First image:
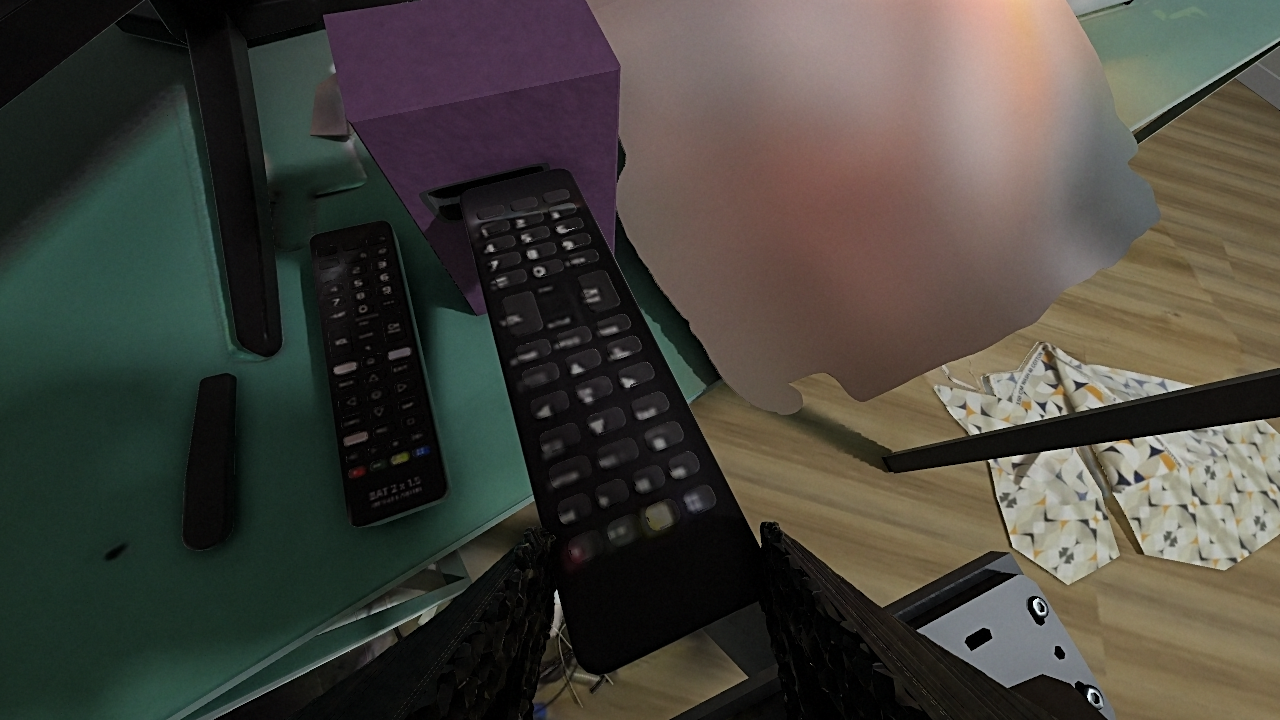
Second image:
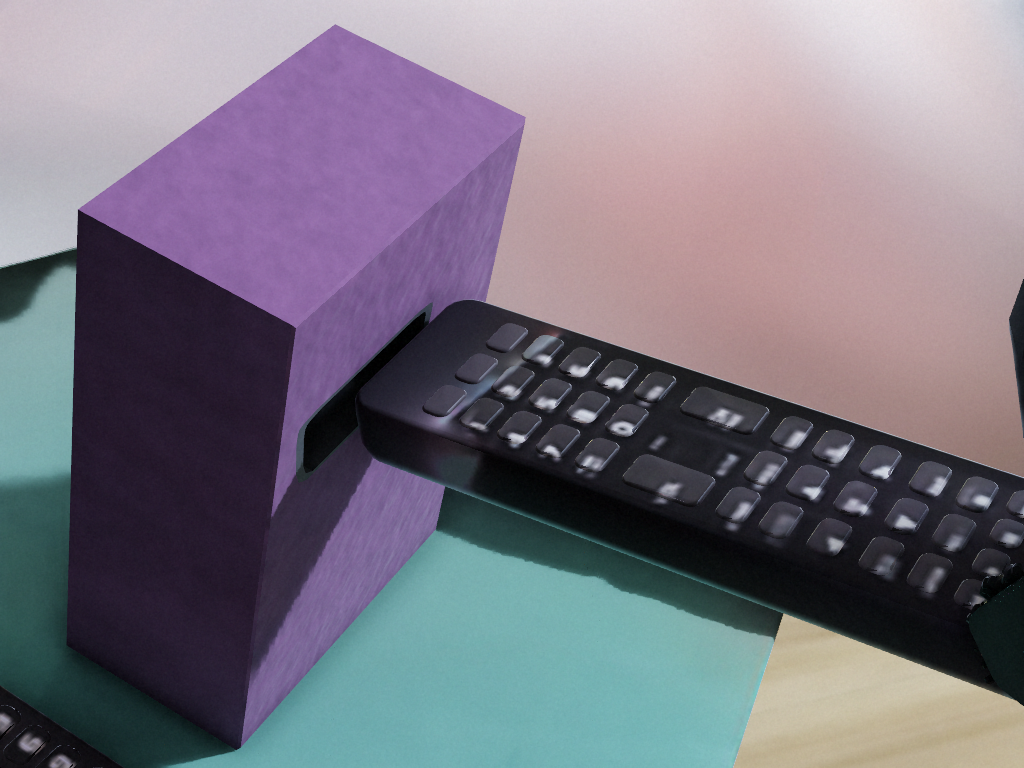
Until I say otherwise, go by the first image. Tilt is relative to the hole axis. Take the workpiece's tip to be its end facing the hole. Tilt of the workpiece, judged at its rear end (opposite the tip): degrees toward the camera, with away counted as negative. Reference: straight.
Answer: 12°
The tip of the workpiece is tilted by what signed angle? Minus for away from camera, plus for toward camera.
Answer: -12°
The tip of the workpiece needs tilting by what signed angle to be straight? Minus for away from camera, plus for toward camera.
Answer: +12°
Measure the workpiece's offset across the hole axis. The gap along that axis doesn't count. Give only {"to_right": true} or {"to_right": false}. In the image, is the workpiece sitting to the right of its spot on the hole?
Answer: {"to_right": true}
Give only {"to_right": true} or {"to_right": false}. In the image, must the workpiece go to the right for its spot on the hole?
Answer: {"to_right": false}
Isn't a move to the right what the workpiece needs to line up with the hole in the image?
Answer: No
